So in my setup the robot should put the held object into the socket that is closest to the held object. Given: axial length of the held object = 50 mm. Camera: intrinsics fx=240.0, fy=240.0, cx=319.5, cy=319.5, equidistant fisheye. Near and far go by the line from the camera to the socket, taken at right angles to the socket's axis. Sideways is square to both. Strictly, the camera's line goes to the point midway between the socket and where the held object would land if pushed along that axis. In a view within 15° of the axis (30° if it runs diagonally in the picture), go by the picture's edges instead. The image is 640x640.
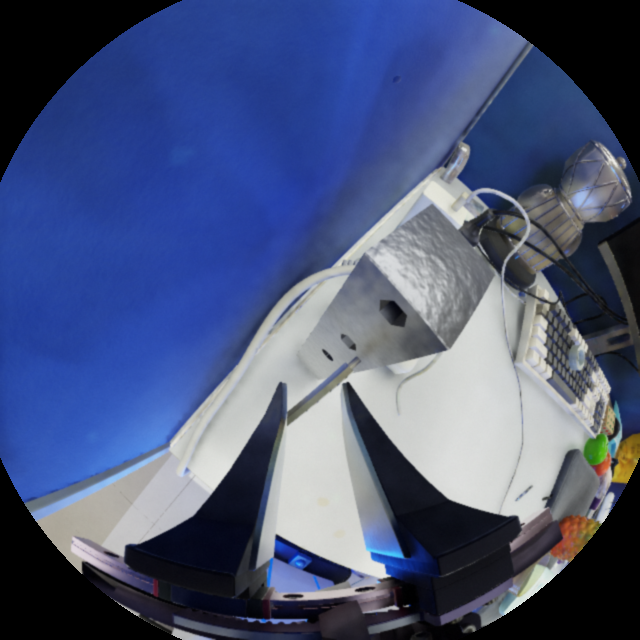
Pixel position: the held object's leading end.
(359, 358)

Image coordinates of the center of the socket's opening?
(348, 342)

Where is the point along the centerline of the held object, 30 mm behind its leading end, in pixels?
(304, 406)

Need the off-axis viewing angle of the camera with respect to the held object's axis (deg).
88 deg

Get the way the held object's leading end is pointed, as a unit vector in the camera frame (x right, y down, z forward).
[0.74, -0.67, 0.01]

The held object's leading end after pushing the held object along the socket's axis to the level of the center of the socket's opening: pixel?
(360, 356)

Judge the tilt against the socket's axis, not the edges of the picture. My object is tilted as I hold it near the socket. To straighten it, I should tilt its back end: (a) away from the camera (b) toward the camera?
b

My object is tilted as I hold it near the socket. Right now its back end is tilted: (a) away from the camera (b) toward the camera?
a

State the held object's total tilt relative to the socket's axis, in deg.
18 deg
